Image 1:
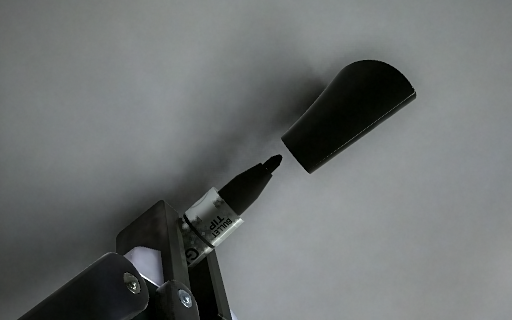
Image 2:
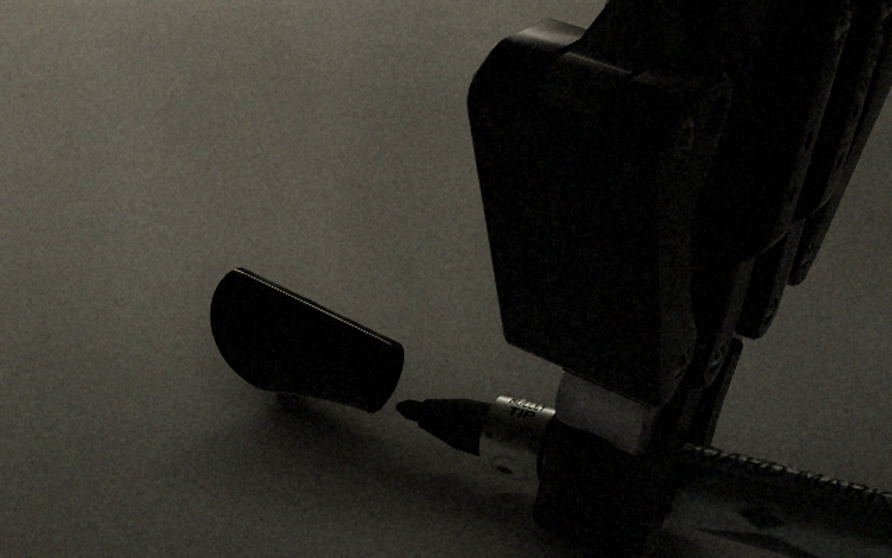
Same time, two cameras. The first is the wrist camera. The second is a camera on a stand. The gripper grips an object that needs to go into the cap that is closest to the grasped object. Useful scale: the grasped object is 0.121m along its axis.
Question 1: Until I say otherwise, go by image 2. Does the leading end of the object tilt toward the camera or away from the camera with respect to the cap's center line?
Away

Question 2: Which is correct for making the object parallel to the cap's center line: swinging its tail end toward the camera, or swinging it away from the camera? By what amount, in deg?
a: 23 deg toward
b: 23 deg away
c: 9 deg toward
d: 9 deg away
d

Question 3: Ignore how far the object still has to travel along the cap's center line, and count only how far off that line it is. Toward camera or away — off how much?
2.5 mm away from the camera.

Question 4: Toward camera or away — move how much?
2.5 mm toward the camera.
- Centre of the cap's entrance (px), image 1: (295, 155)
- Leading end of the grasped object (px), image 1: (281, 155)
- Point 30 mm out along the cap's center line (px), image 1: (225, 211)
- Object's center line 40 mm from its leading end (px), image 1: (192, 236)
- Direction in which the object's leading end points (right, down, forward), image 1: [0.74, -0.67, 0.03]
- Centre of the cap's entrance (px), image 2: (384, 378)
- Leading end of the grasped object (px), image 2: (396, 405)
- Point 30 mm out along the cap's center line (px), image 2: (515, 434)
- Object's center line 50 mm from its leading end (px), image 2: (622, 466)
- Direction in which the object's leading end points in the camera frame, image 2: [-0.85, -0.18, 0.49]
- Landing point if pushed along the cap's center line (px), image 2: (380, 398)
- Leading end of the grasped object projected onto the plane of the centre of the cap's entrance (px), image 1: (290, 147)
